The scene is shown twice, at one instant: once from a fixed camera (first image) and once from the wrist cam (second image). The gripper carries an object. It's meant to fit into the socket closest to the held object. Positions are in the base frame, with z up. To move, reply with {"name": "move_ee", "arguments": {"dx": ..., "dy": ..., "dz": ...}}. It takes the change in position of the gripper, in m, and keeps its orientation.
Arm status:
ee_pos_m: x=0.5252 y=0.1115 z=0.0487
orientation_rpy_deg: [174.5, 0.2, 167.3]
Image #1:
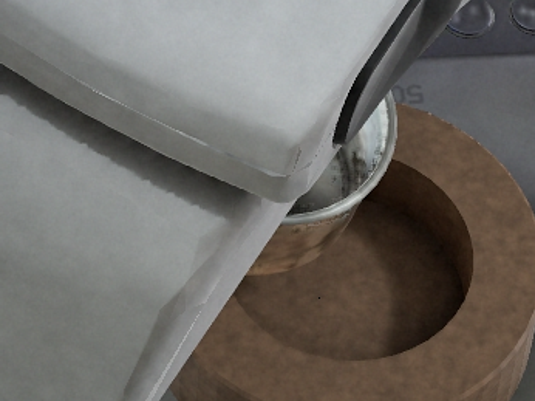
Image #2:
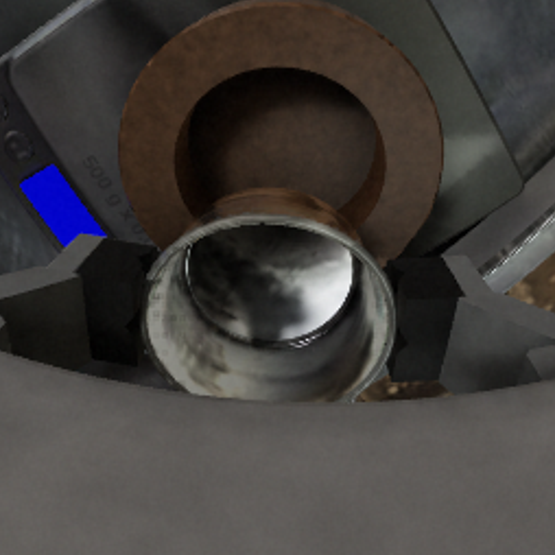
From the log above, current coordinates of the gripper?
x=0.5252 y=0.1115 z=0.0487

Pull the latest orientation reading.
[174.5, 0.2, 167.3]

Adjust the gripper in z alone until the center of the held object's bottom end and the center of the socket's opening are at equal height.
{"name": "move_ee", "arguments": {"dx": 0.0000, "dy": 0.0000, "dz": -0.0058}}
